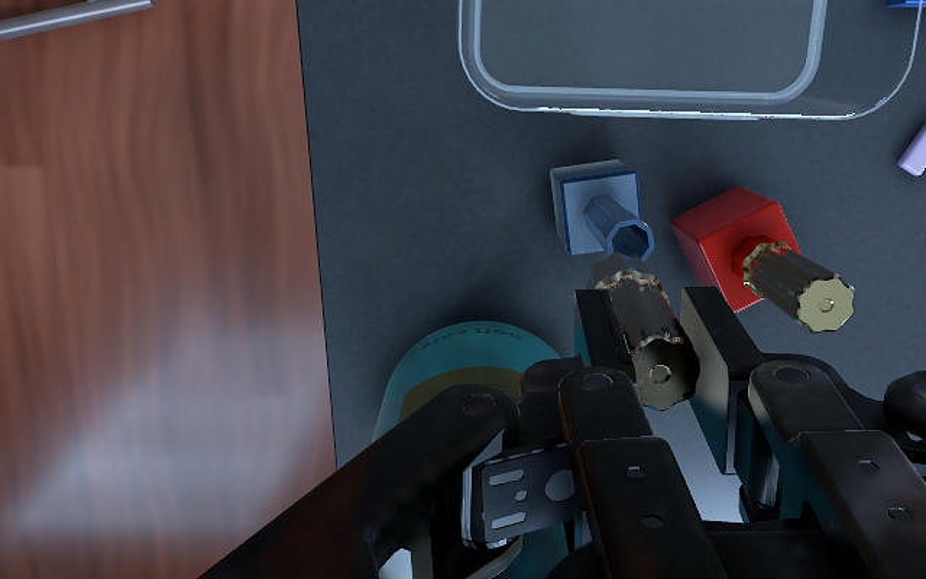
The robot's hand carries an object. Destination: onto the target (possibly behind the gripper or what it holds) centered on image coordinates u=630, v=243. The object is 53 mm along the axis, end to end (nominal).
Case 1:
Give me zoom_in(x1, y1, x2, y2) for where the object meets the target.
zoom_in(500, 190, 700, 390)
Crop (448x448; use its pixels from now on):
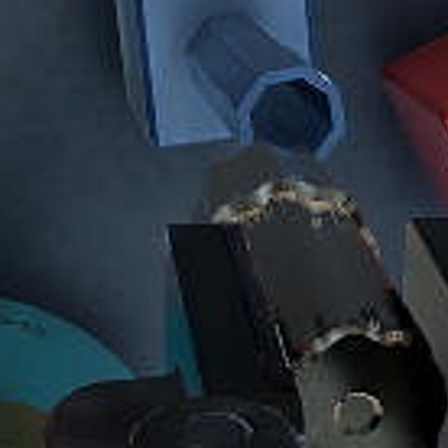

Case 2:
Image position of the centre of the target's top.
[290, 119]

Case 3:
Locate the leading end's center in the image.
[265, 213]

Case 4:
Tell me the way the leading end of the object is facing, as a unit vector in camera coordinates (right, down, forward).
[0.03, -0.32, 0.95]

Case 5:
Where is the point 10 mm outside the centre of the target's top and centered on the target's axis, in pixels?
[306, 136]

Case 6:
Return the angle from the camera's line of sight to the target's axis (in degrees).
15.3°

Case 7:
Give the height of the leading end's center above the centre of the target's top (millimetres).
21 mm

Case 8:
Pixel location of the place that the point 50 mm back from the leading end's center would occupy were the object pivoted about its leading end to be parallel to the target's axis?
[364, 356]

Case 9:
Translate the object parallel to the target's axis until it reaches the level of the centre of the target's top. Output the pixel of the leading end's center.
[236, 171]

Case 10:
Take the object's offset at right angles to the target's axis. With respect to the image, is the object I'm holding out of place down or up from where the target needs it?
down

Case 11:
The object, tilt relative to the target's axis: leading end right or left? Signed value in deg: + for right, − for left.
1.1

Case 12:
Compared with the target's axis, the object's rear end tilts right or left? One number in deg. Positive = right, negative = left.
-1.1

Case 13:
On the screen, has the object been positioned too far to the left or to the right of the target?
It has been positioned too far to the left.

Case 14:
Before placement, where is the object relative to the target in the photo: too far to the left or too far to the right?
It's too far to the left.
